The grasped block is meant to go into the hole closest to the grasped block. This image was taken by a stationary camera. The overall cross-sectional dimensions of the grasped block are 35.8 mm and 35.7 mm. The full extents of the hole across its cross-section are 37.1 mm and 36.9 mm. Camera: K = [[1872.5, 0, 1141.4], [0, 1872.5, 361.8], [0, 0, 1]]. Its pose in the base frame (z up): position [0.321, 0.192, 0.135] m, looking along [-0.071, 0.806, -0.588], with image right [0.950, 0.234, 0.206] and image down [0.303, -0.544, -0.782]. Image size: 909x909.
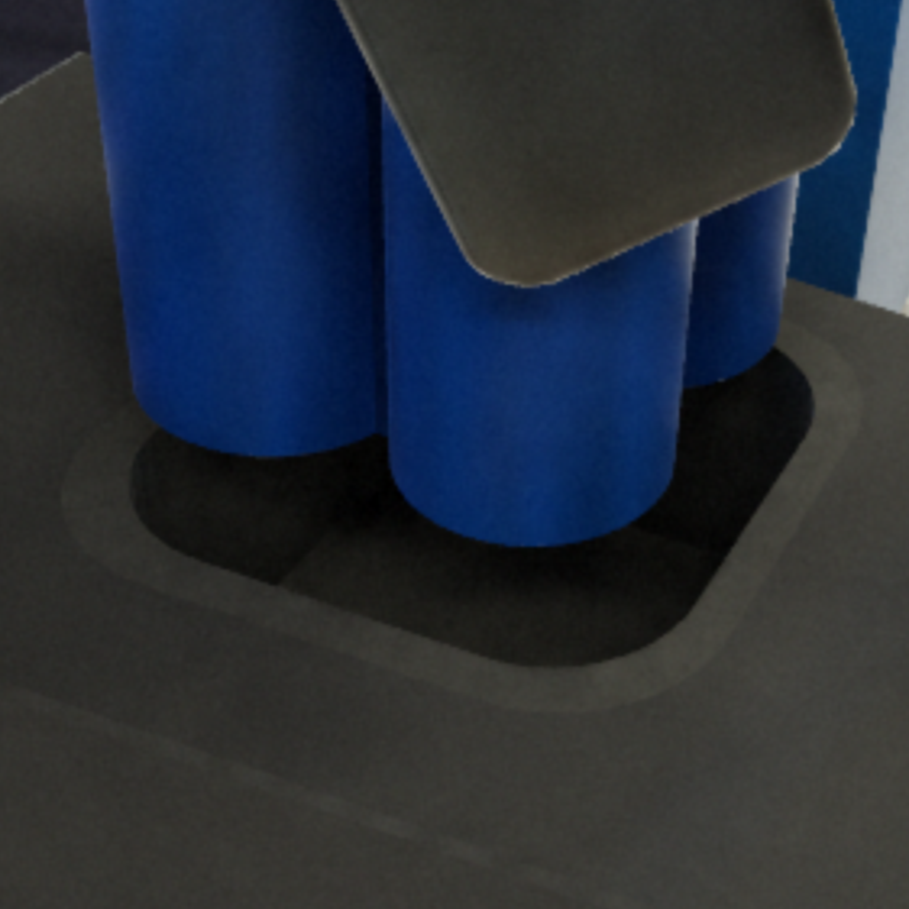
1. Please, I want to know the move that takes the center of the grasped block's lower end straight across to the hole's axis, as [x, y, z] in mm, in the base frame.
[4.5, -5.5, 0.0]

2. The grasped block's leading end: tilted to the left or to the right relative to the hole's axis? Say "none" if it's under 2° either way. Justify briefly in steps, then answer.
Leading end at (479, 344)
10 mm back along its center line: (480, 226)
If it were straight, that would be at (479, 227)
The difference has a component of 1.3 px to the right
At about 15.88 px/mm, that's 1.3 / 15.88 = 0.1 mm
Its top leans asin(0.1 / 10) = 1° that way, so its leading end points to the left
So: none

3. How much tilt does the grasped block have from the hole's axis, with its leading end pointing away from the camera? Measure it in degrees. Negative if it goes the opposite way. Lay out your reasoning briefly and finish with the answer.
Leading end at (479, 344)
10 mm back along its center line: (480, 226)
If it were straight, that would be at (479, 227)
The difference has a component of 0.5 px further from the camera
At about 8.53 px/mm, that's 0.5 / 8.53 = 0.1 mm
Its top leans asin(0.1 / 10) = 1° that way, so its leading end points nearer to the camera
So: -1

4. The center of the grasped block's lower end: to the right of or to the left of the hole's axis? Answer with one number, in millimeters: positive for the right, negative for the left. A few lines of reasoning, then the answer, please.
Leading end at (479, 344), hole at (498, 432)
Gap along the axis ≈ 2.1 mm
Pushed straight in, it lands at (479, 367)
Its miss has a component of 18.7 px to the left
Scale that way ≈ 15.28 px/mm
Offset = 18.7 / 15.28 = 1.2 mm
So: -1.2

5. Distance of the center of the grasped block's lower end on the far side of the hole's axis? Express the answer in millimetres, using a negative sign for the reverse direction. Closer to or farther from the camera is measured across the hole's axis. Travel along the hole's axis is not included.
7.0

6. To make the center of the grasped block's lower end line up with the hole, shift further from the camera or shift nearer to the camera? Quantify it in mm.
nearer, 7.0 mm

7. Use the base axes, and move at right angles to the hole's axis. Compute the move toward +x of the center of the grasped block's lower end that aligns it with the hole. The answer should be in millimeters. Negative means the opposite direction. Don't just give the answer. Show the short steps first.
Move to the right ≈ 1.2 mm, along [0.87, 0.49, 0.00]
Move further from the camera ≈ -7.0 mm, along [-0.49, 0.87, 0.00]
x: 1.2 × 0.87 + -7.0 × -0.49 = 4.5 mm
So: 4.5

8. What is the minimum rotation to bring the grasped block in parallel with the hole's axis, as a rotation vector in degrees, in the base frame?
[1, 0, 0]

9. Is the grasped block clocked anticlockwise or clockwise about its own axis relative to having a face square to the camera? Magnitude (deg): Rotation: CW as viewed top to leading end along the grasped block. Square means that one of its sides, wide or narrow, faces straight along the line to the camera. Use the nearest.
clockwise, 29°

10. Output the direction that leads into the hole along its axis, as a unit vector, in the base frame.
[0.00, 0.00, -1.00]
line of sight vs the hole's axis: 49°
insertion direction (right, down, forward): [-0.21, 0.78, 0.59]
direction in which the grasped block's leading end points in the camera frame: [-0.21, 0.79, 0.58]
